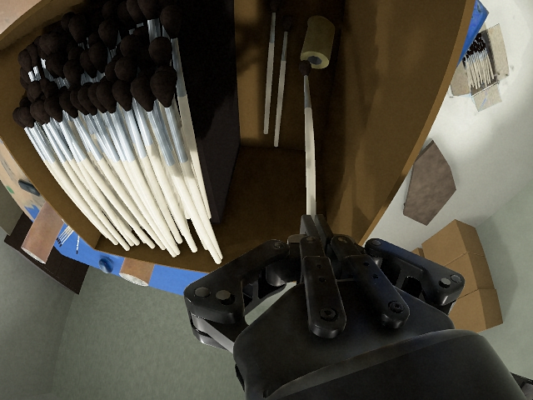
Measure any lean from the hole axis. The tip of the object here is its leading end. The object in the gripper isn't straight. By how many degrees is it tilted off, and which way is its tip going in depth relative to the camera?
10°, tip away from the camera
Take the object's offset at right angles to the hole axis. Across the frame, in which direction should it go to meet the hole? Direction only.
right
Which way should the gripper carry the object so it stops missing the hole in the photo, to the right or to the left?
It should carry it to the right.
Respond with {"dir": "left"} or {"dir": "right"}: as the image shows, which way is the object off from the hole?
{"dir": "left"}
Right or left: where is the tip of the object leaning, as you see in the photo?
left
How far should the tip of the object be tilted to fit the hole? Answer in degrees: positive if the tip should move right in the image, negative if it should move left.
+12°
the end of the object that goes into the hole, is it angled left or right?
left
